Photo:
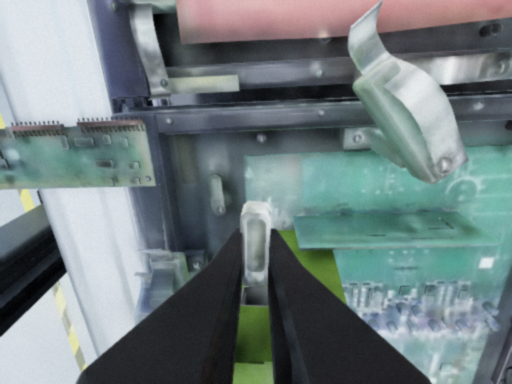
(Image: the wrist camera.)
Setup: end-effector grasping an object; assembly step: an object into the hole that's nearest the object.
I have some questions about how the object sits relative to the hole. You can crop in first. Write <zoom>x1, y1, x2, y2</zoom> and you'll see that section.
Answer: <zoom>160, 160, 330, 330</zoom>
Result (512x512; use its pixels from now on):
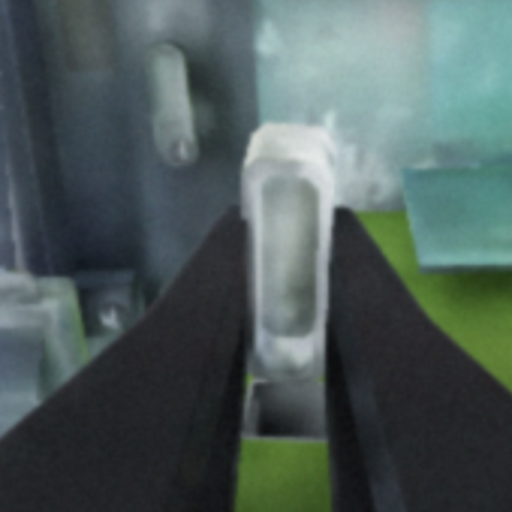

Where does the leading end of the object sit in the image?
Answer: x=286, y=355

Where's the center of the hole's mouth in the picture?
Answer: x=288, y=409

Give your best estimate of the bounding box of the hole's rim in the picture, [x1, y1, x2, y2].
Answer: [242, 382, 331, 439]

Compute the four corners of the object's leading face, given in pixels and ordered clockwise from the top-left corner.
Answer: x=255, y=328, x=324, y=333, x=320, y=385, x=245, y=379

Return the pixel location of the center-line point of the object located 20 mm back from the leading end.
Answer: x=289, y=243

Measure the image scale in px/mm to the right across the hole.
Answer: 6.6

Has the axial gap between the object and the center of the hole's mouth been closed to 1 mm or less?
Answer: No

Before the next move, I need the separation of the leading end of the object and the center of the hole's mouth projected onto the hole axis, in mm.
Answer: 12

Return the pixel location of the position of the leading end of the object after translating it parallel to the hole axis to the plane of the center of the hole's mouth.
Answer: x=290, y=422

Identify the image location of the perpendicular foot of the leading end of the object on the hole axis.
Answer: x=285, y=344

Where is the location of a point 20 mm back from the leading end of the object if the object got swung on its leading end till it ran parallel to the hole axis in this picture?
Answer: x=279, y=235

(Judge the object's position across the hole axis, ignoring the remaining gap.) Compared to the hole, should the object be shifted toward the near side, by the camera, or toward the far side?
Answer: Toward the far side, 3 mm.

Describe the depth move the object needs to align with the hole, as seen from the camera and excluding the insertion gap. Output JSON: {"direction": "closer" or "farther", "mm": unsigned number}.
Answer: {"direction": "farther", "mm": 3}

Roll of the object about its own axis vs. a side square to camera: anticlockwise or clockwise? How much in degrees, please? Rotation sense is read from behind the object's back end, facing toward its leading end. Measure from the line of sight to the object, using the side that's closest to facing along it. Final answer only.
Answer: 5 degrees clockwise

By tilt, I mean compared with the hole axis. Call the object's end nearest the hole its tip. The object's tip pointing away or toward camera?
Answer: away

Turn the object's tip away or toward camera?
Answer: toward

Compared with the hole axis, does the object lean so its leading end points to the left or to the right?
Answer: Left

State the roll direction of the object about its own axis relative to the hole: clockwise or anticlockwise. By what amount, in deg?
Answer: 0 degrees
